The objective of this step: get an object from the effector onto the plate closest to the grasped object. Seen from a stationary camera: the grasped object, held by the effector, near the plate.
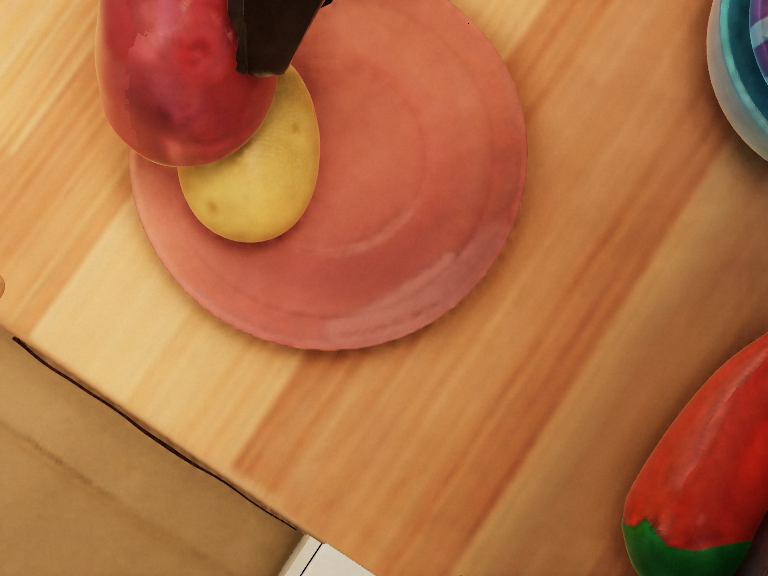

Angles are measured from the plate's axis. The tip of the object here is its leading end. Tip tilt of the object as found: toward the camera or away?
As found, the tip is tilted 9° toward the camera.

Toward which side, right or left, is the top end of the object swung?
right

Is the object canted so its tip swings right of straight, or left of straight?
Left

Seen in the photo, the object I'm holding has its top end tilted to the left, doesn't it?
No

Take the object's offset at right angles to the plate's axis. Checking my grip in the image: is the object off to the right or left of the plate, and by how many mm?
Left, 27.5 mm

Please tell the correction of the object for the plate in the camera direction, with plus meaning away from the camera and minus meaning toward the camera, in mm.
-12.0 mm

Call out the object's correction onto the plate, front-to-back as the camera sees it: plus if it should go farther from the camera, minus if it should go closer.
-12.0 mm

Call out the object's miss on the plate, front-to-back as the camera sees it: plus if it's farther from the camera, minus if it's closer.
+12.0 mm
